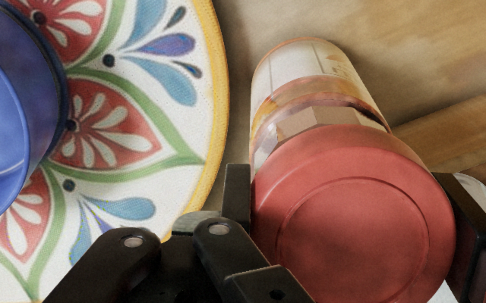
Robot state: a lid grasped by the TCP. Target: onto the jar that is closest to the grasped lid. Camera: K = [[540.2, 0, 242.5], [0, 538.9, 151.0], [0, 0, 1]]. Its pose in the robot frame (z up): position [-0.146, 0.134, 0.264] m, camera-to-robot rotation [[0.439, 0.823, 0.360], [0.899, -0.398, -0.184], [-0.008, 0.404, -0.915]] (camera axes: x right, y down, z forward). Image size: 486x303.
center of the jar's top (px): [331, 196]
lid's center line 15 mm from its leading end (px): [349, 239]
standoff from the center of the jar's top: 11.7 mm
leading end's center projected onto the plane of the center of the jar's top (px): [334, 197]
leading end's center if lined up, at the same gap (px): [337, 215]

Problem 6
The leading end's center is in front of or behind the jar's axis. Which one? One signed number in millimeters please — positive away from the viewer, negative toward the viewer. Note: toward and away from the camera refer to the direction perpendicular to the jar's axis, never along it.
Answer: 0.5

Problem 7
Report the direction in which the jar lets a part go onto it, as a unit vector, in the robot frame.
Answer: [0.00, 0.00, -1.00]

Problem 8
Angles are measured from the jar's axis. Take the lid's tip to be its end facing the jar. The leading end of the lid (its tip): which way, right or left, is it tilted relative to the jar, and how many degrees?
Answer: Left, 2.2°

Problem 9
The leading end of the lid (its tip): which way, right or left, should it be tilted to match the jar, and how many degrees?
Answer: Right, 2.2°

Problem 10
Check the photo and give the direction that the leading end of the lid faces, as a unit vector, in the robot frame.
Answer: [0.09, -0.05, -0.99]

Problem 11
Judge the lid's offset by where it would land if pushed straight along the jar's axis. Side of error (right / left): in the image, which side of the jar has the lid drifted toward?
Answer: Right

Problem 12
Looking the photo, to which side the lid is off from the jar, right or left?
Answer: Right

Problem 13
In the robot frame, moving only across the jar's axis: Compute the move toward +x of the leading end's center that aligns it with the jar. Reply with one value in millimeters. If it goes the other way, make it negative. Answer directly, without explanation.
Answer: -0.6

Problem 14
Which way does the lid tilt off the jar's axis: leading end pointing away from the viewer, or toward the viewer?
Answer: away

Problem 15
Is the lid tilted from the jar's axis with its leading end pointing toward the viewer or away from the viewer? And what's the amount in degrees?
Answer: 5.8° away
